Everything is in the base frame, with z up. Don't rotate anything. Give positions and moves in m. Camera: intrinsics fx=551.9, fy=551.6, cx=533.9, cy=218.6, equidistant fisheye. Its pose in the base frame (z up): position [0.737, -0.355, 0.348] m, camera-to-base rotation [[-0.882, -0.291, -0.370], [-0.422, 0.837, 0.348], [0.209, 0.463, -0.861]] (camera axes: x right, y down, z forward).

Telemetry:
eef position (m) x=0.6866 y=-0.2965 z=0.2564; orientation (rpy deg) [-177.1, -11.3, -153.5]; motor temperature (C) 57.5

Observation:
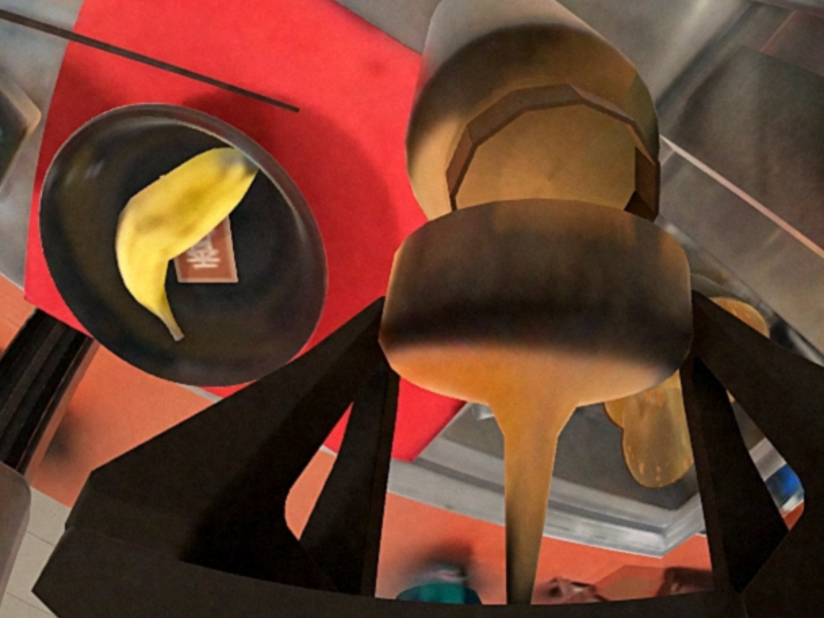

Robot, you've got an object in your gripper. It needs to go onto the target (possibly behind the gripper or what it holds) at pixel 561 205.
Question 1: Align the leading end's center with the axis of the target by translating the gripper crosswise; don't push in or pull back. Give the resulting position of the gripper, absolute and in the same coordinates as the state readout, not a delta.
x=0.6781 y=-0.3049 z=0.2564
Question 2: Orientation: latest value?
[-177.1, -11.3, -153.5]
